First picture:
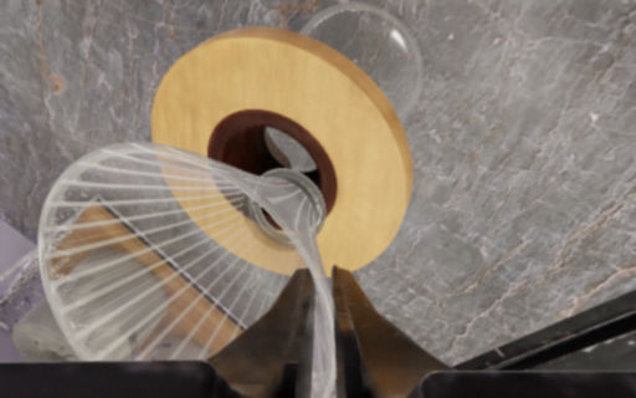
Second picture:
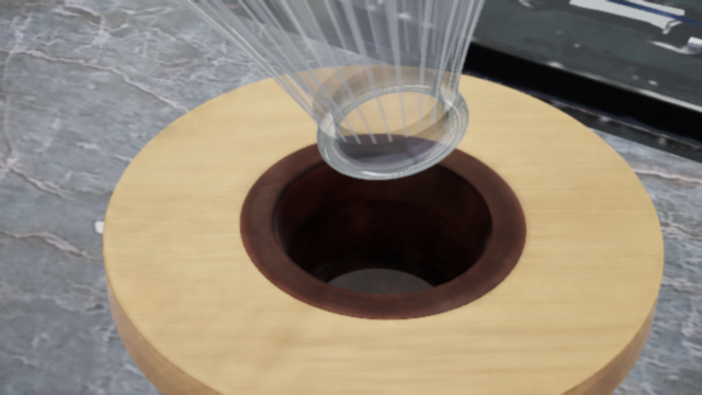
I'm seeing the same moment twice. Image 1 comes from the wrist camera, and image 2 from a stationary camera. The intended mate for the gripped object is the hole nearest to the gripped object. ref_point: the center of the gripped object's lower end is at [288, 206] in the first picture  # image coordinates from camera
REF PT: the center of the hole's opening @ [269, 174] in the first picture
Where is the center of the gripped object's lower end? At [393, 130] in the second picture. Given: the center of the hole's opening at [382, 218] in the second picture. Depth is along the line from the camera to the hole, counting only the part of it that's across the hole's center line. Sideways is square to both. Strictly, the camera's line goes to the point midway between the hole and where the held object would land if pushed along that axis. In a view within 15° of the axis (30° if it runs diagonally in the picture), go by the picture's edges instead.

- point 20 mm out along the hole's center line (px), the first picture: [249, 200]
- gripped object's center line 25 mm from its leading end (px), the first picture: [261, 231]
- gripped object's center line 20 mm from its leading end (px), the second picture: [375, 57]
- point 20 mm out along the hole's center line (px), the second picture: [385, 145]
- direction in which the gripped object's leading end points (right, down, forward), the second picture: [0.21, 0.73, 0.65]
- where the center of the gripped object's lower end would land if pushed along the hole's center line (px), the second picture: [391, 177]
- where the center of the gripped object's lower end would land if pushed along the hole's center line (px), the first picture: [300, 189]

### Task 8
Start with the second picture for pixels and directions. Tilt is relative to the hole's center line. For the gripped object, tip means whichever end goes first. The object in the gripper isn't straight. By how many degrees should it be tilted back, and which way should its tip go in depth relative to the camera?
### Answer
3°, tip toward the camera

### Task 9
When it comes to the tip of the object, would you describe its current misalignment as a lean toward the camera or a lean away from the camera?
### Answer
Away

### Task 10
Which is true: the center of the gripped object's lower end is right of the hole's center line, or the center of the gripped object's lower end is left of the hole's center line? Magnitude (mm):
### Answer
right, 1.5 mm

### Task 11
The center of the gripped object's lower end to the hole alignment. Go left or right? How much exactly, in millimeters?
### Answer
left, 1.5 mm

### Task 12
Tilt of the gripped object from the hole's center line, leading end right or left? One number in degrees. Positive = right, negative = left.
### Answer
13

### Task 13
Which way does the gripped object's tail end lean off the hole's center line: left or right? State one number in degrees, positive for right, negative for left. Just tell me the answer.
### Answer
-13

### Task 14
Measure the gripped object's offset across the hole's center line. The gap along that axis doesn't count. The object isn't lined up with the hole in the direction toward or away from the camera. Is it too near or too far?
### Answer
Too far

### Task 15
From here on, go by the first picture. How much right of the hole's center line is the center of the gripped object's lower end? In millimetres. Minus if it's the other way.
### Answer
14.2

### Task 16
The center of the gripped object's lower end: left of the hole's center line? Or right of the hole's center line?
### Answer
right

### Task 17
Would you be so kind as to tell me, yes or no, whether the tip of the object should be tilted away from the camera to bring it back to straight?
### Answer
No

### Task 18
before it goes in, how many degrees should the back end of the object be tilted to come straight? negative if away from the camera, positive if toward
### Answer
-11°
